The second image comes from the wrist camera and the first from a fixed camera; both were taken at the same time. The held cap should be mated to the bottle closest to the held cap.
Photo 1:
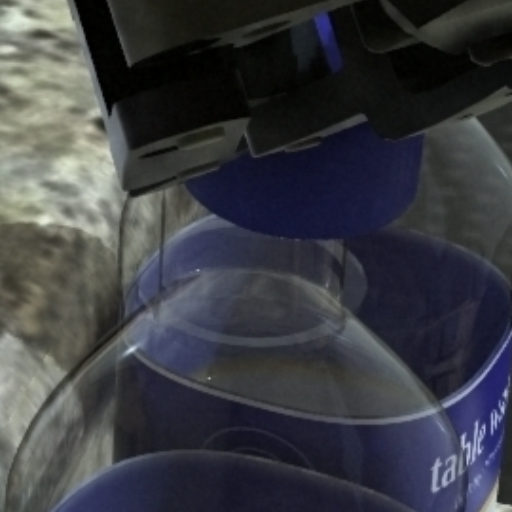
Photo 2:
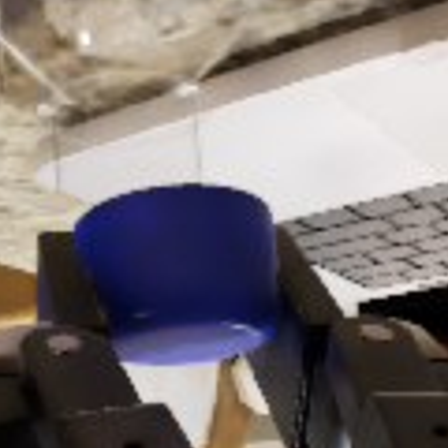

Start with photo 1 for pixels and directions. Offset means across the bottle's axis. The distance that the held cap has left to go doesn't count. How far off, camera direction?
14.6 mm too close to the camera.
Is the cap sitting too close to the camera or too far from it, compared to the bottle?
Too close
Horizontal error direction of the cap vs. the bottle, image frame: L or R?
R
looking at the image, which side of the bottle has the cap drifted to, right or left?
right
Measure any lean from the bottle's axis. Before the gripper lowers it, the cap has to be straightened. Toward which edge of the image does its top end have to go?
Left
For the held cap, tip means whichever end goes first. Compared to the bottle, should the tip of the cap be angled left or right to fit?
Right.
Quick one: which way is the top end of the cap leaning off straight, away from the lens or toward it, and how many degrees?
Toward the lens, 4°
